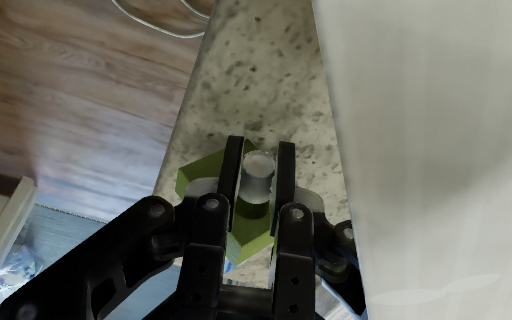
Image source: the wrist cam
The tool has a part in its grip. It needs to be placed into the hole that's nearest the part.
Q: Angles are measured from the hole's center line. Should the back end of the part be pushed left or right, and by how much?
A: Right, 7.1°
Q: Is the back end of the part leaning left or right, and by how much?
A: Left, 7.1°
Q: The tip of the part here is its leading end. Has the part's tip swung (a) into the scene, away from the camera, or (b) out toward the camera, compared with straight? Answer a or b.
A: a
